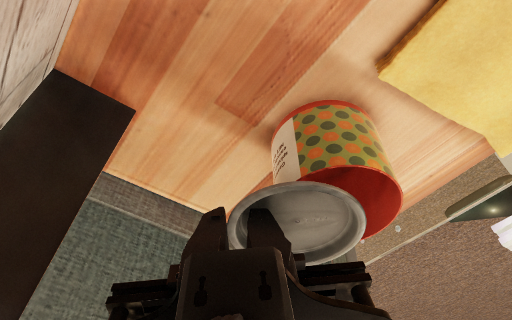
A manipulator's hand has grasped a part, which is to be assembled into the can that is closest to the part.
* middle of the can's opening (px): x=338, y=210
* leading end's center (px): x=295, y=220
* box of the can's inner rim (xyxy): [278, 167, 400, 244]
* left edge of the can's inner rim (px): x=278, y=219
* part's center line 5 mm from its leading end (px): x=295, y=228
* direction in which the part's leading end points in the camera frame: [0.00, -0.68, 0.73]
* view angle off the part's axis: 53°
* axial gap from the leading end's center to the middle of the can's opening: 6.0 mm
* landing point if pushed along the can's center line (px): x=293, y=210
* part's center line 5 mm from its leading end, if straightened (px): x=295, y=228
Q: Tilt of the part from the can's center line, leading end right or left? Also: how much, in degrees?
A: 0°
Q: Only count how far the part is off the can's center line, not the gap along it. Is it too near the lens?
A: Yes
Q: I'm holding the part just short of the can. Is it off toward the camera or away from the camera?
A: It's off toward the camera.
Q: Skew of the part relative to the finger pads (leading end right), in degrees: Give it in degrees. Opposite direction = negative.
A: 4
